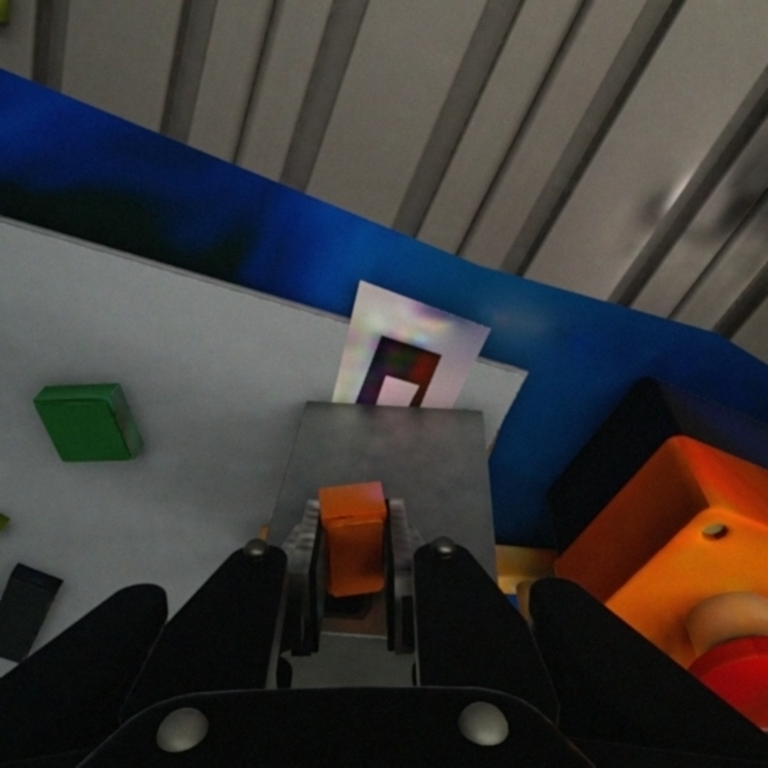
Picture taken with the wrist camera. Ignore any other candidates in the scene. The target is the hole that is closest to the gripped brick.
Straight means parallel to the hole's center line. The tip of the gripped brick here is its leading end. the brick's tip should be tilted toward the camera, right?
yes
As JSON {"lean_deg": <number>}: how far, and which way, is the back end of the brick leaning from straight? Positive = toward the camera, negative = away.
{"lean_deg": 4}
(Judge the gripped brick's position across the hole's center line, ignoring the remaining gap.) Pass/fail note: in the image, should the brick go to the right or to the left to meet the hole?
To the left
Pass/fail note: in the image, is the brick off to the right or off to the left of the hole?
Off to the right
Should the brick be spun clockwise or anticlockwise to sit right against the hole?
clockwise
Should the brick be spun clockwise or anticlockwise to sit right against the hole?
clockwise
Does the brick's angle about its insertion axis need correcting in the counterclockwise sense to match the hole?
No.
